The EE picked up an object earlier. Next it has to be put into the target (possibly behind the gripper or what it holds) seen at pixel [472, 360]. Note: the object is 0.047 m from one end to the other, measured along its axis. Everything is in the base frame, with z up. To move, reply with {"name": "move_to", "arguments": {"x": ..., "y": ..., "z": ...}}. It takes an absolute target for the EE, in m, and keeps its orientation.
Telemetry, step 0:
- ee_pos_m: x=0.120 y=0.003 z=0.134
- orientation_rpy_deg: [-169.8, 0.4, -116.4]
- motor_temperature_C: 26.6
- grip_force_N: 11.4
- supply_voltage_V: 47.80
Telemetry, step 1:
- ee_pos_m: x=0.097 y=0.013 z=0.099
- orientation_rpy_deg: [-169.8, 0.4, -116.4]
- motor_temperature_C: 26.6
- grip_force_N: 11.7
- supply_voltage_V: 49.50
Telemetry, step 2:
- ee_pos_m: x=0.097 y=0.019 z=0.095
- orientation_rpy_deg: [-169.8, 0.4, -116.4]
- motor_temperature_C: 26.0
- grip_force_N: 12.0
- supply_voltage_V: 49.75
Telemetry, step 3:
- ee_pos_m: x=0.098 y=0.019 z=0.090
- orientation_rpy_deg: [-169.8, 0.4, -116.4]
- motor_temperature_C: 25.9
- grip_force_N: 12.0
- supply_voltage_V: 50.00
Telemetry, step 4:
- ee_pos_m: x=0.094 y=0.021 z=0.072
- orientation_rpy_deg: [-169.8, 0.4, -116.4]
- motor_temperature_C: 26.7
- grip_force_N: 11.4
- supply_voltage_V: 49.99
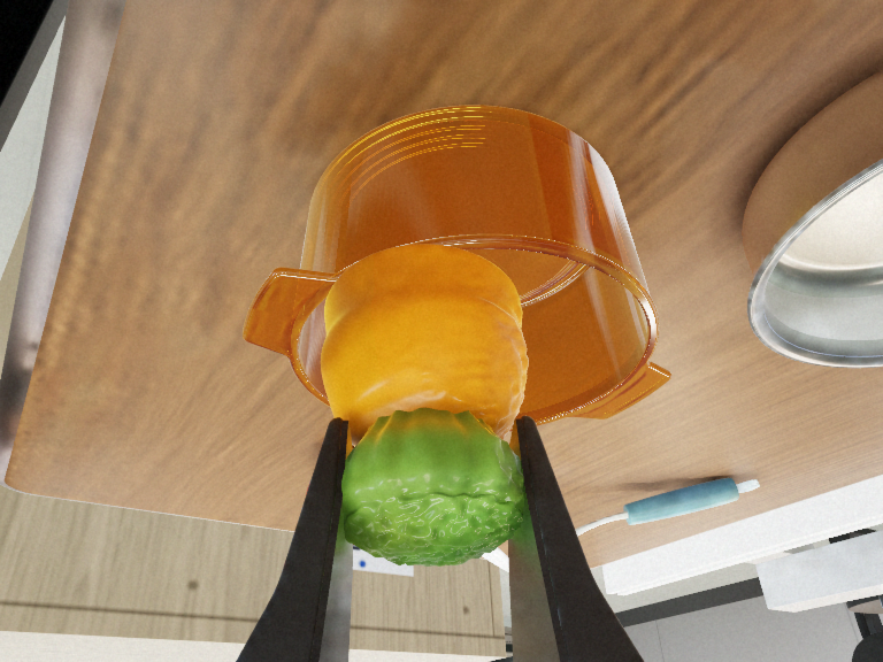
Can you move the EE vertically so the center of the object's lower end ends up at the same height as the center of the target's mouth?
{"name": "move_to", "arguments": {"x": 0.094, "y": 0.021, "z": 0.067}}
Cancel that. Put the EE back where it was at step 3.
{"name": "move_to", "arguments": {"x": 0.098, "y": 0.019, "z": 0.090}}
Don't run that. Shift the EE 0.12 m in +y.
{"name": "move_to", "arguments": {"x": 0.094, "y": 0.141, "z": 0.072}}
